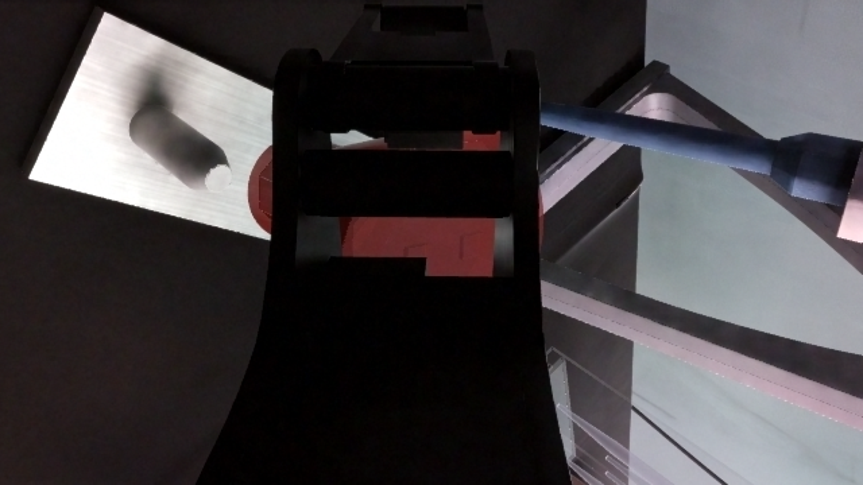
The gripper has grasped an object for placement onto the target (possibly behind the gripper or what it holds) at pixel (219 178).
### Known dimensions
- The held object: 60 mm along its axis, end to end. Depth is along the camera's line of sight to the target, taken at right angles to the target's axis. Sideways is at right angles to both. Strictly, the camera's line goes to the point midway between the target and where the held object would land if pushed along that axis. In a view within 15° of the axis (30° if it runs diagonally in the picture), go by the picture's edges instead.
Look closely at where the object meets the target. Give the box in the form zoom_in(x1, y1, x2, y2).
zoom_in(160, 100, 400, 340)
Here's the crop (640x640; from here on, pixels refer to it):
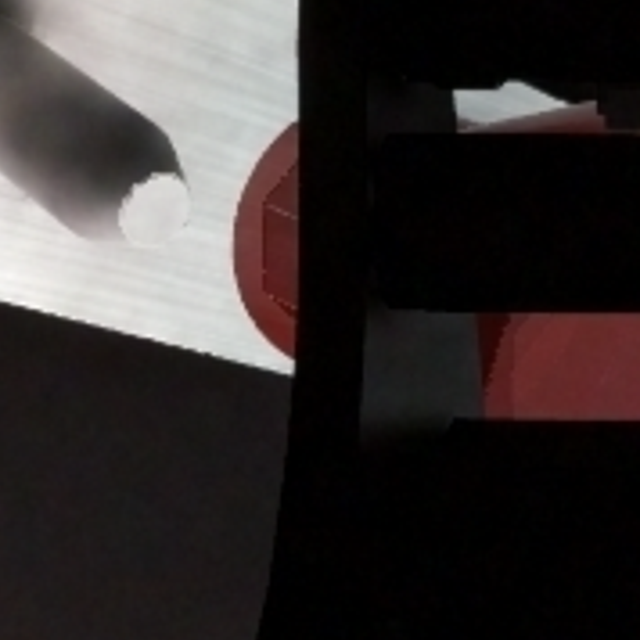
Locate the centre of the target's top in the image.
x=157, y=211
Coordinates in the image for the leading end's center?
x=361, y=234
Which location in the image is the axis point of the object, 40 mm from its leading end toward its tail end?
x=614, y=343
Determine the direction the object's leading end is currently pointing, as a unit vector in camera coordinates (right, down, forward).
[-0.63, -0.27, 0.73]
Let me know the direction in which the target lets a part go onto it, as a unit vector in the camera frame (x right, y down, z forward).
[-0.69, -0.45, 0.57]
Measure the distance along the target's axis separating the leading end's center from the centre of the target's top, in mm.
24.9 mm
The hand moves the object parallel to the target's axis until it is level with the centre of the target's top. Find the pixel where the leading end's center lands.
x=216, y=133
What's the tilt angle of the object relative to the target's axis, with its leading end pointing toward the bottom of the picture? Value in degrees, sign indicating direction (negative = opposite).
6
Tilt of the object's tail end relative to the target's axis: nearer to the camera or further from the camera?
Nearer
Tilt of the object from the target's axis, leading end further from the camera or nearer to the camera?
Further
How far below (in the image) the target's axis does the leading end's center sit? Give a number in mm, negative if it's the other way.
-9.8
